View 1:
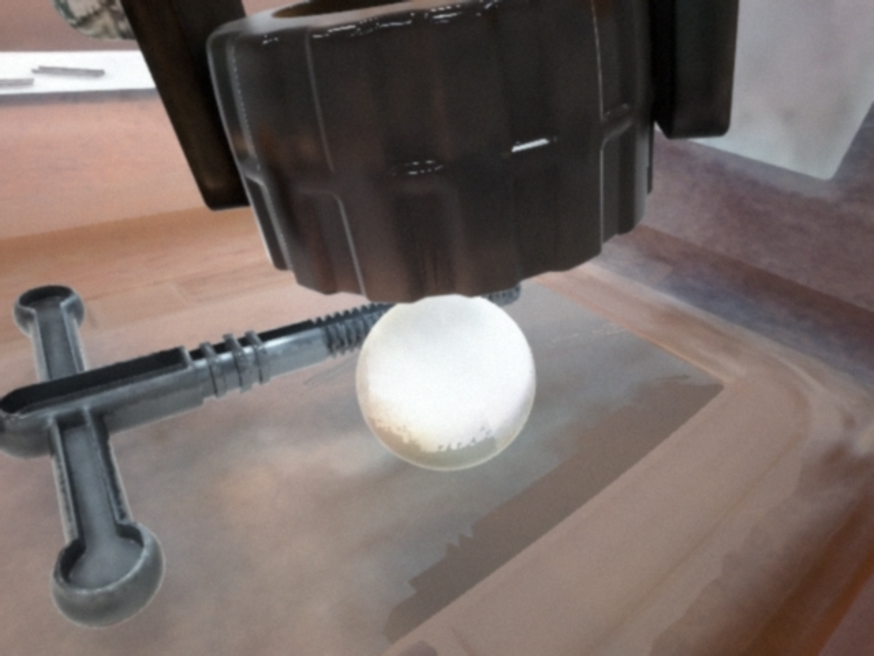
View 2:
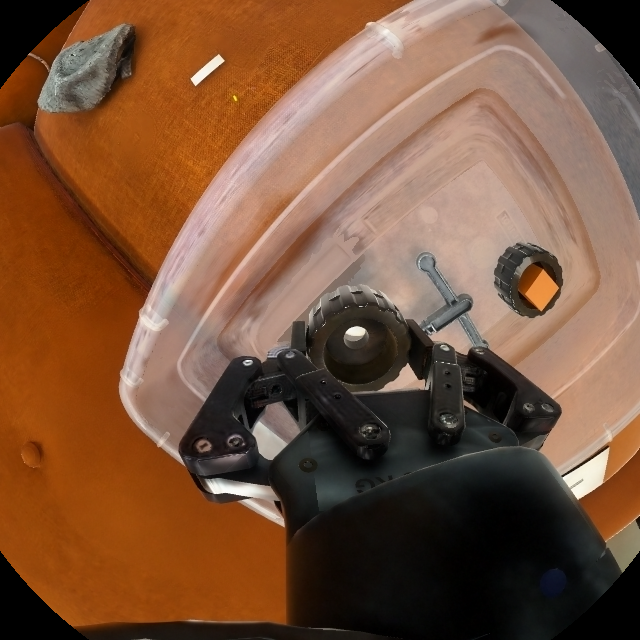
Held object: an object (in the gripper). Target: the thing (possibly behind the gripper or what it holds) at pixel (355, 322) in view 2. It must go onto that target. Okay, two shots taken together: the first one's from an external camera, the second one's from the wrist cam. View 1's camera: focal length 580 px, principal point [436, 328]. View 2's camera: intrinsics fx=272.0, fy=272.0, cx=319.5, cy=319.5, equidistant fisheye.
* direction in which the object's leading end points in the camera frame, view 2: [-0.02, -0.37, 0.93]
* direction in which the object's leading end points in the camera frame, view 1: [0.16, 0.82, 0.56]
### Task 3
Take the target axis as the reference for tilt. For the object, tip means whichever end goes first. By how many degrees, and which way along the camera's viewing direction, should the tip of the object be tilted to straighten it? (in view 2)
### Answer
3° toward the camera
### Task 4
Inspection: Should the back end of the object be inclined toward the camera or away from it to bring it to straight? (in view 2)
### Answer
The back end should be inclined 3° away from the camera.
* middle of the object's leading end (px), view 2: [353, 330]
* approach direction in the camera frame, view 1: [-0.01, 0.84, 0.54]
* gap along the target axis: 21 mm
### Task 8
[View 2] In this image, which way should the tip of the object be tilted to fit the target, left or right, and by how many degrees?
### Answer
Right, 9 degrees
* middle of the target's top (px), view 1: [446, 303]
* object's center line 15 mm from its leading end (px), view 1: [439, 112]
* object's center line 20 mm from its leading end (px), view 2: [358, 344]
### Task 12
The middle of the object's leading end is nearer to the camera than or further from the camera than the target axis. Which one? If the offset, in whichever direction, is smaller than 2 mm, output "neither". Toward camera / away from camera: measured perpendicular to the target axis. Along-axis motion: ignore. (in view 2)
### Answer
nearer
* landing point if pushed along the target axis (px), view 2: [354, 317]
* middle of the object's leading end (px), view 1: [453, 206]
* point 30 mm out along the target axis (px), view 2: [354, 342]
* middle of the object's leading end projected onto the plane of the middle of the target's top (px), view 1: [450, 314]
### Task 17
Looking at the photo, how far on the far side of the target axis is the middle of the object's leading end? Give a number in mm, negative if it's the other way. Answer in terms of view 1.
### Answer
-4
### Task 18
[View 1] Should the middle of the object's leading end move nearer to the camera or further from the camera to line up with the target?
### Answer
further
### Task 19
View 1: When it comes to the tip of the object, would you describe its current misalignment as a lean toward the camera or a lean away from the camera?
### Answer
Away
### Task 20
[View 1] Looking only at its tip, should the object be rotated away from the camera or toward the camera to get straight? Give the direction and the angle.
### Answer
Toward the camera, 2°
